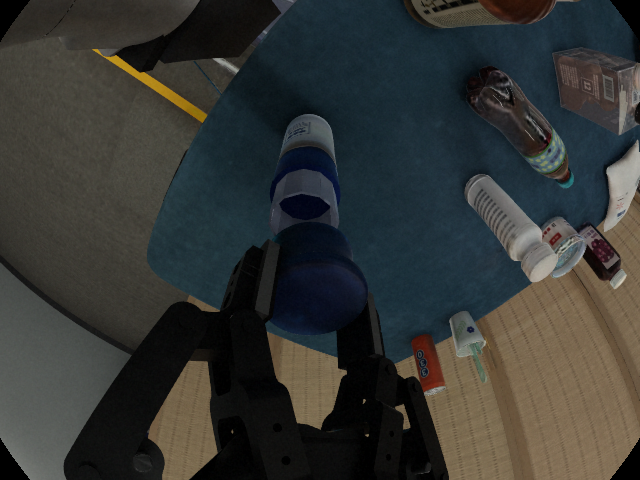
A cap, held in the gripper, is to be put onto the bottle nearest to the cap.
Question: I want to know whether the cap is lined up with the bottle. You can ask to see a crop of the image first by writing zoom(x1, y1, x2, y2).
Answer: zoom(200, 170, 380, 350)
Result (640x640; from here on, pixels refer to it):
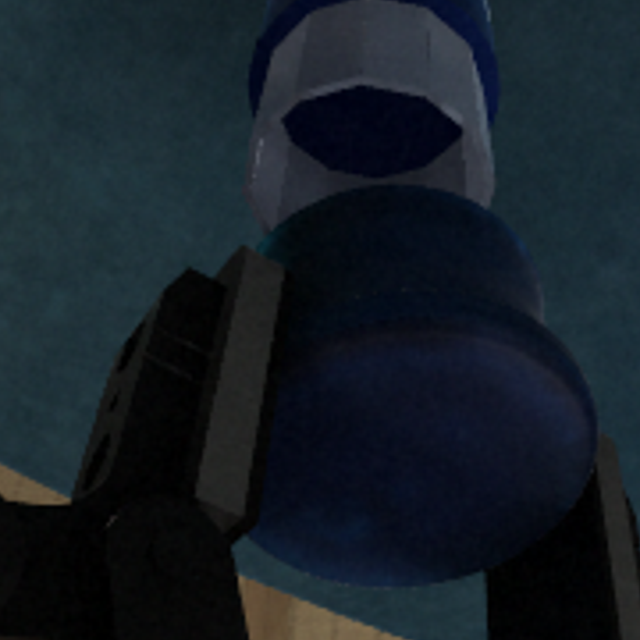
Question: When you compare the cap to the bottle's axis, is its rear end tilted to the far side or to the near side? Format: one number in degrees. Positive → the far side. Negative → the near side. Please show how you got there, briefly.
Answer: If it were straight, the cap would be seen about 44° from end-on
It's seen about 37° from end-on
Its rear end leans 44 - 37 = 7° to the near side, so its leading end points to the far side
Final answer: -7
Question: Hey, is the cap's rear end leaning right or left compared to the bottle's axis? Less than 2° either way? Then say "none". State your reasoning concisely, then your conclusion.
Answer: Leading end at (388, 320)
30 mm back along its center line: (408, 464)
If it were straight, that would be at (385, 485)
The difference has a component of 21.7 px right
At about 8.01 px/mm, that's 21.7 / 8.01 = 2.7 mm
Its rear end leans asin(2.7 / 30) = 5° that way, so its leading end points left
Final answer: Right
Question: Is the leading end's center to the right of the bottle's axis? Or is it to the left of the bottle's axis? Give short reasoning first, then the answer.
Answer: Leading end at (388, 320), bottle at (368, 188)
Gap along the axis ≈ 17.9 mm
Pushed straight on, it lands at (389, 244)
Its miss has a component of 23.0 px right
Scale that way ≈ 6.26 px/mm
Offset = 23.0 / 6.26 = 3.7 mm
Final answer: Right
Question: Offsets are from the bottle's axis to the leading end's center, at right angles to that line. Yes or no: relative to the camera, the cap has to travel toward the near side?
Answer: Yes
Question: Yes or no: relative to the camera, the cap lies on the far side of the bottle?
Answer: Yes
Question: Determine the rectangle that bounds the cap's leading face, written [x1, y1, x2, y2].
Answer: [231, 181, 541, 434]
